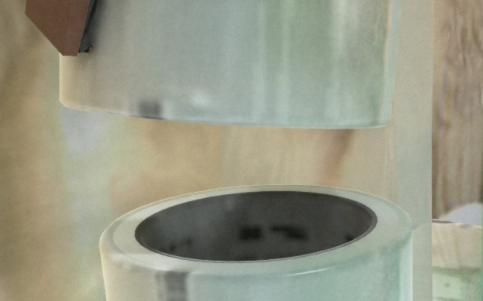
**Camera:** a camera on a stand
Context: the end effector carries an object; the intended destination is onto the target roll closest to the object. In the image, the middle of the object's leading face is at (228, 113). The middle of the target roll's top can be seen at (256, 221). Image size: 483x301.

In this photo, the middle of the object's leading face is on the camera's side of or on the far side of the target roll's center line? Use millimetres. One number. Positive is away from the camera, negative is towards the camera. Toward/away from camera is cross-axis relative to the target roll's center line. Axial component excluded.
6
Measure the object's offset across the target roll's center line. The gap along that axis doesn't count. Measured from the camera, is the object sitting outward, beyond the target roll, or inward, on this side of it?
Outward
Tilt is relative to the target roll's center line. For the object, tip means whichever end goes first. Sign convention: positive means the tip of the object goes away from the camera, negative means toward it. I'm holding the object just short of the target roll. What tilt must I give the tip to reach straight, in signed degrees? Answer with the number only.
6
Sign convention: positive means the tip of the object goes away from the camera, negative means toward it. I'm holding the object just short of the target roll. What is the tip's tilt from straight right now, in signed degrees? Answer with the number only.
-6
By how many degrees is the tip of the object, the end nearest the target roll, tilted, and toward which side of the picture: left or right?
7° to the left
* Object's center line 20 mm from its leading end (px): (231, 51)
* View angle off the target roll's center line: 73 degrees
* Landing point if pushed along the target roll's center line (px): (236, 218)
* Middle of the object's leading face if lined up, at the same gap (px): (249, 114)
